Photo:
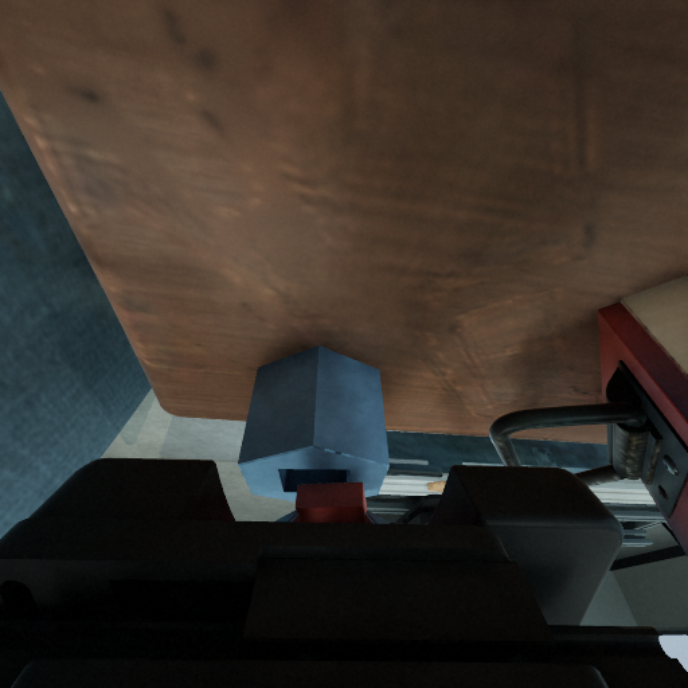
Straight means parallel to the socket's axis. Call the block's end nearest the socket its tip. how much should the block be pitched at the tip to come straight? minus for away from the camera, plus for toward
+3°
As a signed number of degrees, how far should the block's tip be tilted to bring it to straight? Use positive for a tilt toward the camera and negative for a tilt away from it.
+3°
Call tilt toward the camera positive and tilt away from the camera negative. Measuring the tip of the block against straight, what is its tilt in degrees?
-3°
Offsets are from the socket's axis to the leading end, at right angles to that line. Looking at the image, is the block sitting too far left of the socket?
No
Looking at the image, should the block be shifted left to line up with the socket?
Yes
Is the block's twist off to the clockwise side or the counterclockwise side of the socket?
counterclockwise
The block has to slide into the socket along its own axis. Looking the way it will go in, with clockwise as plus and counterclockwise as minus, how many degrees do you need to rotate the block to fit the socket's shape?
+9°
